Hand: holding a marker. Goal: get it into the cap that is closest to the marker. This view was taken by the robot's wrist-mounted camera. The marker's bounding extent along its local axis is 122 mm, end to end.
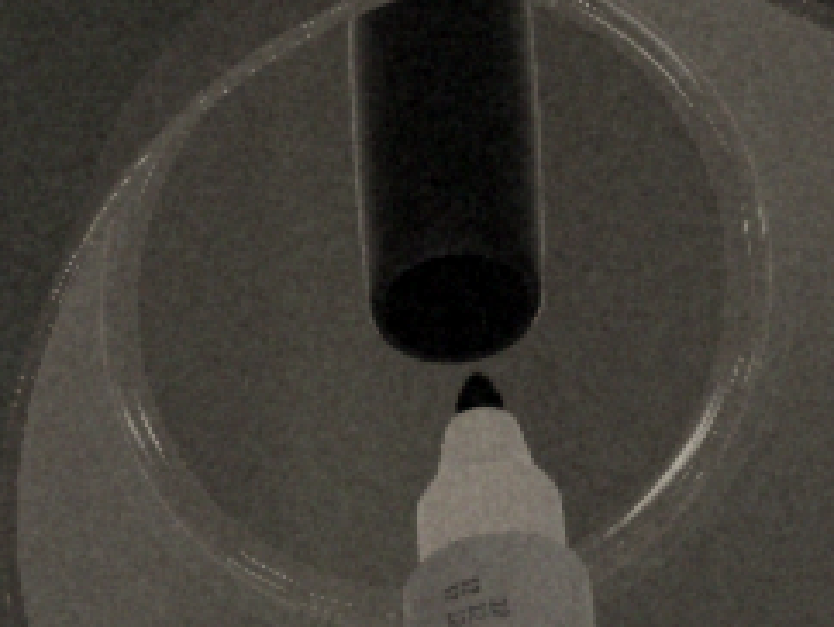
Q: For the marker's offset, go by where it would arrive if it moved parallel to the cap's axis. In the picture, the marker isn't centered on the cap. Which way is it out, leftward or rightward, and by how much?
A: Rightward, 1.5 mm
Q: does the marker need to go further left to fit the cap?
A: yes
